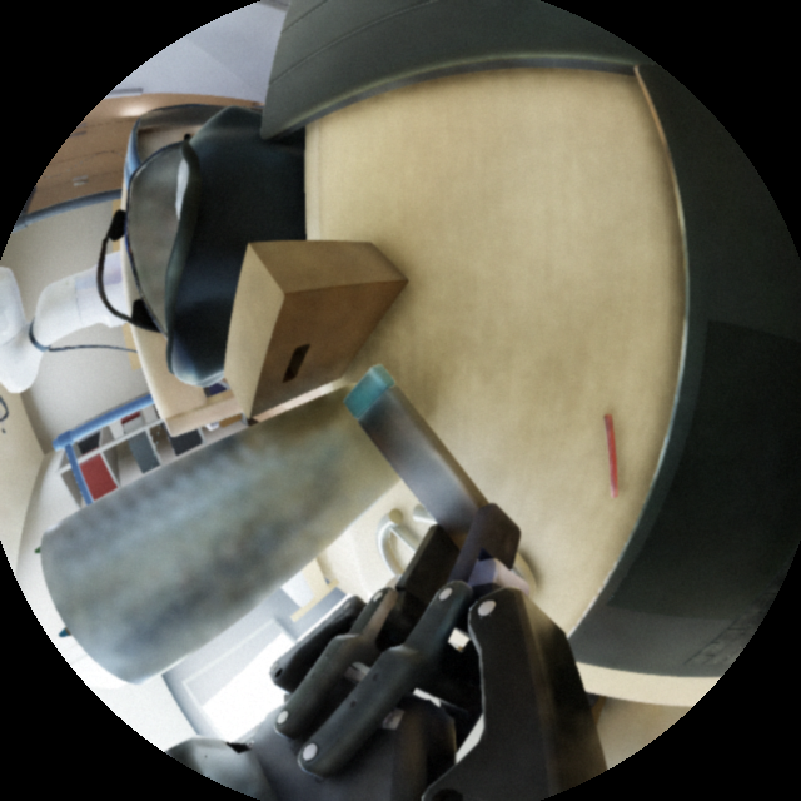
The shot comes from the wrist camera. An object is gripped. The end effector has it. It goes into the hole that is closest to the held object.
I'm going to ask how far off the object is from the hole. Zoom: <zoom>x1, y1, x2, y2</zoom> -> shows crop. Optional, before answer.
<zoom>180, 200, 610, 630</zoom>
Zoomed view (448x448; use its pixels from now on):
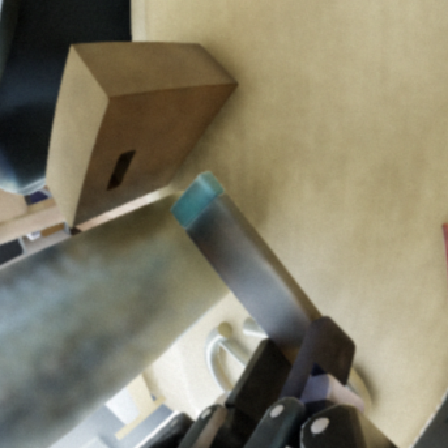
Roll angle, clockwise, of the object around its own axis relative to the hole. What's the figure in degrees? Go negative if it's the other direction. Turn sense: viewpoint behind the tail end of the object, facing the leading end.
5.7
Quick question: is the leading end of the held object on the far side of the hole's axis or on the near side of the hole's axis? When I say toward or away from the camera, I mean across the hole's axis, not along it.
near side
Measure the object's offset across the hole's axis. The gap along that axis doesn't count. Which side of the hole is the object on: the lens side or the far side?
the lens side
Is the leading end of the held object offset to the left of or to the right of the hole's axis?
right
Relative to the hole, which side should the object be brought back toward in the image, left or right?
Left
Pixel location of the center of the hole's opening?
(120, 171)
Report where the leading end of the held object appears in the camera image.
(188, 190)
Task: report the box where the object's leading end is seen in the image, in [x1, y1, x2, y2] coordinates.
[167, 168, 210, 210]
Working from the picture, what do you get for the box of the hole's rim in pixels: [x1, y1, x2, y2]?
[105, 149, 136, 191]
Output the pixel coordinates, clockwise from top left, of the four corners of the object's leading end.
(199, 172), (210, 168), (178, 205), (167, 210)
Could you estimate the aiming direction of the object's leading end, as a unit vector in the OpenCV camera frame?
[-0.61, -0.78, 0.11]
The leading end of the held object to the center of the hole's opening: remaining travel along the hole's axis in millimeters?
28 mm
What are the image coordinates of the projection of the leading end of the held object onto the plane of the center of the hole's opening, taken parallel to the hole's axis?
(150, 140)
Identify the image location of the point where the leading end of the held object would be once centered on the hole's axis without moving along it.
(154, 220)
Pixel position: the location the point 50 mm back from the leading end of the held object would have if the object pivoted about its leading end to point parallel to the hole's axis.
(265, 290)
